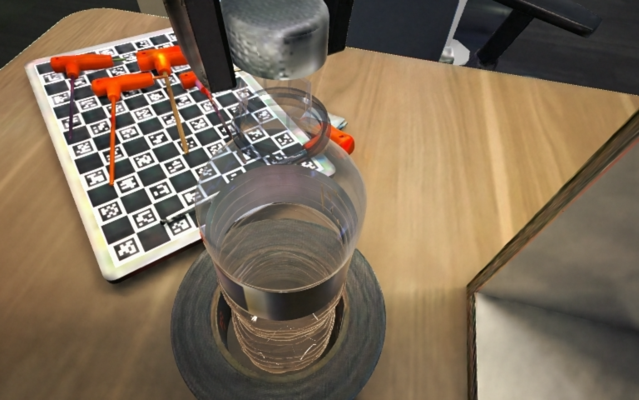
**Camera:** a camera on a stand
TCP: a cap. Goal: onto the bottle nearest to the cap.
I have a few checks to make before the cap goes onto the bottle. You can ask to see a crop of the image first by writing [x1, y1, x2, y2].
[200, 0, 370, 170]
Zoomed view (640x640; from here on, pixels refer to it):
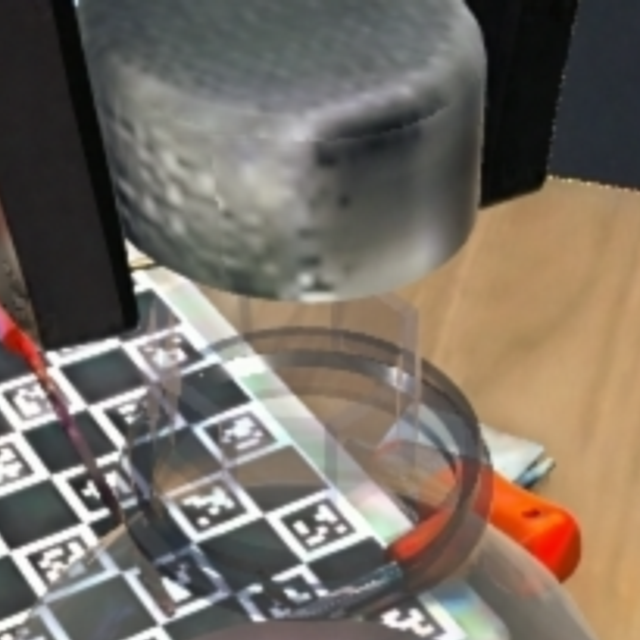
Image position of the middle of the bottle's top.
[283, 338]
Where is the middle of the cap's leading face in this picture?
[290, 182]
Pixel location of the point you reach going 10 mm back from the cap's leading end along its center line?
[289, 37]
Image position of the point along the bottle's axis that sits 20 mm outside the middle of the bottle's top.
[273, 67]
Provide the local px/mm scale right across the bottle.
13.7
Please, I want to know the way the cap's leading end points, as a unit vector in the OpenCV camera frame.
[-0.09, 0.57, 0.81]
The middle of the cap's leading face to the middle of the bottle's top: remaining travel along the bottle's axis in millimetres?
10 mm
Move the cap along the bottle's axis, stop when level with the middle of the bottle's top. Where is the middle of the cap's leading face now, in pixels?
[294, 309]
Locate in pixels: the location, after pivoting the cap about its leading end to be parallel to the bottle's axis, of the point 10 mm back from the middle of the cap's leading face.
[286, 35]
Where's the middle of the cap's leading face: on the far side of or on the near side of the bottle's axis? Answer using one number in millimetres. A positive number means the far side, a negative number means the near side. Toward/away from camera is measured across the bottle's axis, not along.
3
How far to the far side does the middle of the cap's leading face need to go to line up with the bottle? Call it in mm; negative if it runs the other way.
-3
